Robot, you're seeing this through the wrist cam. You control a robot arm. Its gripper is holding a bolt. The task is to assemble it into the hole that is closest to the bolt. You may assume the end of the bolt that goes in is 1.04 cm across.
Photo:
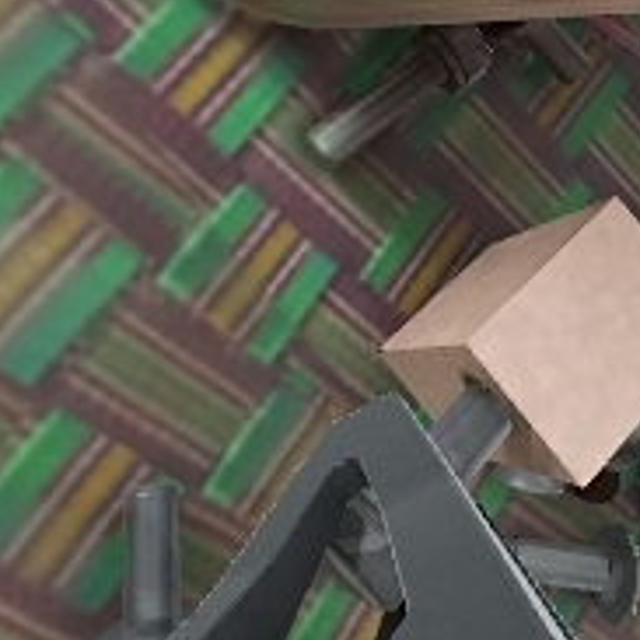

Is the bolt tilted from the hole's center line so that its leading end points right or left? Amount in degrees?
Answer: 3 degrees left
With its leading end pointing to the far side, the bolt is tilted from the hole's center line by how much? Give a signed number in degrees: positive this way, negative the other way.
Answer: 4
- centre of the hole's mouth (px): (487, 400)
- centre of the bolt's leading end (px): (492, 403)
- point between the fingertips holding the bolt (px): (407, 468)
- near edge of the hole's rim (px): (494, 394)
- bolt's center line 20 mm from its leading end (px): (417, 492)
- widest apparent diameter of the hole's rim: 74 px
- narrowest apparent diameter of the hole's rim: 17 px
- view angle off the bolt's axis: 72 degrees
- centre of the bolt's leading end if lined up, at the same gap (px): (482, 406)
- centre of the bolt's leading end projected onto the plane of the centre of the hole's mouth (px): (498, 397)
